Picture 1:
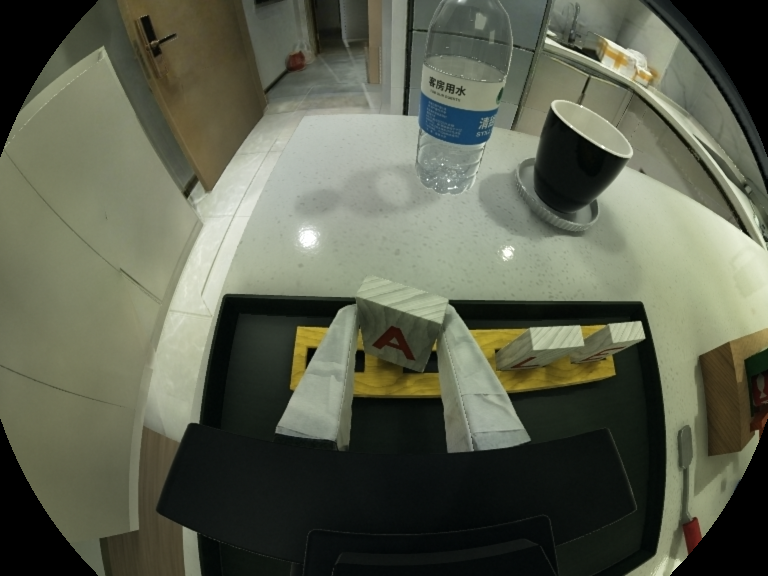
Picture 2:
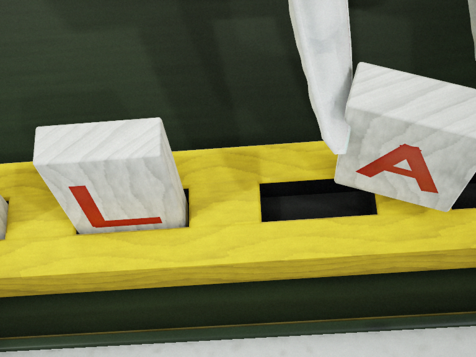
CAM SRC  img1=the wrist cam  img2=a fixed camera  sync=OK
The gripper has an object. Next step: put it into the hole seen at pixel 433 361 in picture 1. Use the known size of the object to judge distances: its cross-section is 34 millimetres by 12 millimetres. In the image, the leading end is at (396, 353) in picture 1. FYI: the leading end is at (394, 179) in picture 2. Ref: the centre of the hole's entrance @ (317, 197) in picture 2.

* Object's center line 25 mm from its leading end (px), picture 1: (398, 333)
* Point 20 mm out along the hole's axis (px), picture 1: (439, 353)
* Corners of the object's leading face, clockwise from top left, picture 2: (343, 146), (456, 175), (448, 213), (333, 183)
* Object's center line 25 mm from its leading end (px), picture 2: (406, 149)
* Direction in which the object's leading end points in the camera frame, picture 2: [0.07, 0.32, 0.95]
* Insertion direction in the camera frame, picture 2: [0.07, 0.45, 0.89]
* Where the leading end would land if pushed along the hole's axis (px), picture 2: (390, 197)
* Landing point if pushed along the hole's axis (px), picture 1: (395, 358)
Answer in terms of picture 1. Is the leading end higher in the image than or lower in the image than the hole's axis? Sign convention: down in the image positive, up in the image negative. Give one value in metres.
-0.0022
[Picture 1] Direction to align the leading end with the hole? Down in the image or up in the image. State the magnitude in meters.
0.0022 m down
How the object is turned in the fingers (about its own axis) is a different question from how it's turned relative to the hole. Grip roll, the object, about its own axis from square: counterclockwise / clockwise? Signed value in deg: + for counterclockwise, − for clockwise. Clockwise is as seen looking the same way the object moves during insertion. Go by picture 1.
-19.2
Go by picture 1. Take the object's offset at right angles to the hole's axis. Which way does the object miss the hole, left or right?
left
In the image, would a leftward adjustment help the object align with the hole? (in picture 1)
No
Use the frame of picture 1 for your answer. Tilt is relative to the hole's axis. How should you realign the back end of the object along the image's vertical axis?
Tilt it down
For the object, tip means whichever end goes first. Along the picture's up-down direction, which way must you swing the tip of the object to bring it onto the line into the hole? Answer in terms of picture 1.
Upward
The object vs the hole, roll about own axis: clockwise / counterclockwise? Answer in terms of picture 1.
Clockwise
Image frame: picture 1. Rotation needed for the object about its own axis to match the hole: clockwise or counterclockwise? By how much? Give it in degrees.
19.8° counterclockwise
